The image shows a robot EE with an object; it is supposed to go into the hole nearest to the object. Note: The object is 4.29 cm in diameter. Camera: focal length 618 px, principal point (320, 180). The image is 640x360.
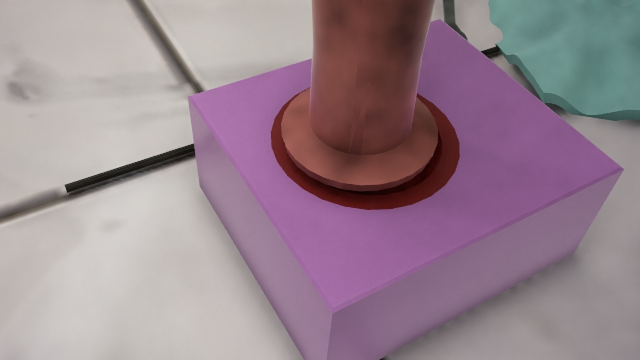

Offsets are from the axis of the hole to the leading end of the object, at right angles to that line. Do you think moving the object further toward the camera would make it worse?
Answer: Yes
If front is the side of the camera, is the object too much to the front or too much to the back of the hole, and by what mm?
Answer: Too much to the front, 2.7 mm.
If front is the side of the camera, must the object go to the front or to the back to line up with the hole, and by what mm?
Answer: To the back, 2.7 mm.
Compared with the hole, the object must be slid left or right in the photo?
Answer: Right
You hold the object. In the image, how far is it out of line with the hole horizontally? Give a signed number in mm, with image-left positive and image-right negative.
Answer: +1.9 mm
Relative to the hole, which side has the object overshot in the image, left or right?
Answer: Left
